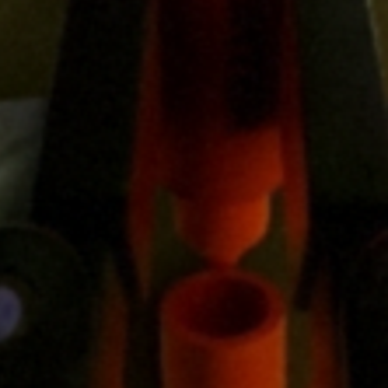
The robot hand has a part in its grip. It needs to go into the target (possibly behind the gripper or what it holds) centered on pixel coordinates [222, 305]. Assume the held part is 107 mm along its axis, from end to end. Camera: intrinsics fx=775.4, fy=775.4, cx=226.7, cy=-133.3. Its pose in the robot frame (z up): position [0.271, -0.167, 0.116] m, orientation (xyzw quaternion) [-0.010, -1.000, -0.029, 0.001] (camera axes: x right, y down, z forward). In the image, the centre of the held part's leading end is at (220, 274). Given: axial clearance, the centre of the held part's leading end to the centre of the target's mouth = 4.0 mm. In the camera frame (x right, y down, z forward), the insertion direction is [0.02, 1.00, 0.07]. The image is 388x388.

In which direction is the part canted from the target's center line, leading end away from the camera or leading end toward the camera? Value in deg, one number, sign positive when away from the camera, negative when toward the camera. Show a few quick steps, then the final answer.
If it were straight, the part would be seen about 59° from end-on
It's seen about 43° from end-on
Its back end leans 59 - 43 = 16° toward the camera, so its leading end points away from the camera
Final answer: +16
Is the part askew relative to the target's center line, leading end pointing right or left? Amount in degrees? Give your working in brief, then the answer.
Leading end at (220, 274)
30 mm back along its center line: (221, 72)
If it were straight, that would be at (215, 43)
The difference has a component of 4.5 px right
At about 8.3 px/mm, that's 4.5 / 8.3 = 0.5 mm
Its back end leans asin(0.5 / 30) = 1° that way, so its leading end points left
Final answer: left, 1°
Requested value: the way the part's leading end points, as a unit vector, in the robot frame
[0.02, 0.96, -0.27]
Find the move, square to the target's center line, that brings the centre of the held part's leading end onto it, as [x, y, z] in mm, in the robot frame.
[-0.1, 0.0, 0.4]
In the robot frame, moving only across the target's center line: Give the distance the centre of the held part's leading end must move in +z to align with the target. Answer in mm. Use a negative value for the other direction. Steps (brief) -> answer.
Move right ≈ 0.1 mm, along [-1.00, 0.00, -0.02]
Move away from the camera ≈ -0.4 mm, along [0.02, -0.01, -1.00]
z: 0.1 × -0.02 + -0.4 × -1.0 = 0.4 mm
Final answer: +0.4
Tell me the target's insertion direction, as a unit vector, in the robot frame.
[0.00, 1.00, -0.01]
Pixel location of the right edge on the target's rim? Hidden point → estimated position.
(270, 303)
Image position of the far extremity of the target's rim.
(221, 277)
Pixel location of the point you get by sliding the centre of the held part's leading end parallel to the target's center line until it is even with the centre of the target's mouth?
(221, 303)
